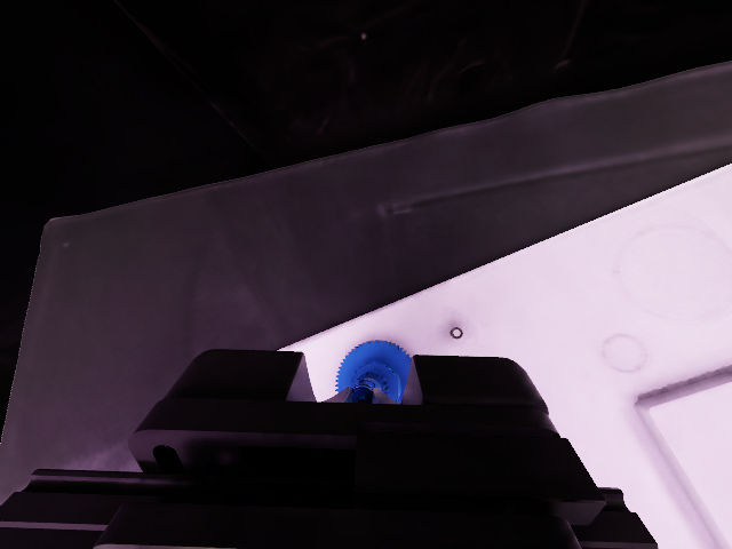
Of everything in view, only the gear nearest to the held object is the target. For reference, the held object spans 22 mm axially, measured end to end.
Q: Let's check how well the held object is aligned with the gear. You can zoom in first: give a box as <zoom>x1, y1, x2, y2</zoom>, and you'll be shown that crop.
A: <zoom>330, 320, 450, 440</zoom>
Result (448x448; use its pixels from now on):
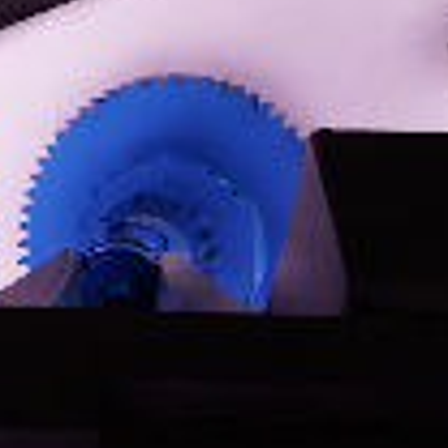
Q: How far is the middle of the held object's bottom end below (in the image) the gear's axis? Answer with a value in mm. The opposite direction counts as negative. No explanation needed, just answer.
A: 0.5
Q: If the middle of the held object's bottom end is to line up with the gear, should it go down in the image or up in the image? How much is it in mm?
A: 0.5 mm up
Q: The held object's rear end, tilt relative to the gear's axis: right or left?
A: right
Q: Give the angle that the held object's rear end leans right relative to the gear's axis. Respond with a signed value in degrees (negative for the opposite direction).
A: 13.2
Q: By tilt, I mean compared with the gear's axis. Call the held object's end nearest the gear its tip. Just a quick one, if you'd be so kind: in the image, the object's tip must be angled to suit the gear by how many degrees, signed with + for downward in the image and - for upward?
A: -3.8°
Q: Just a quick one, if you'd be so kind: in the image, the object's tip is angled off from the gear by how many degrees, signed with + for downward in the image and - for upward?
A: +3.8°
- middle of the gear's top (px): (132, 273)
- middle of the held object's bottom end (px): (120, 284)
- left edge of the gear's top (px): (85, 271)
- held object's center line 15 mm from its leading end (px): (119, 297)
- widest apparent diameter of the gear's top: 103 px
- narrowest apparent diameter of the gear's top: 93 px
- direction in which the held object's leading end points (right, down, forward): [0.01, 0.29, 0.96]
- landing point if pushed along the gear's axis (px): (132, 276)
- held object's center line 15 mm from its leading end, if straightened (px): (94, 304)
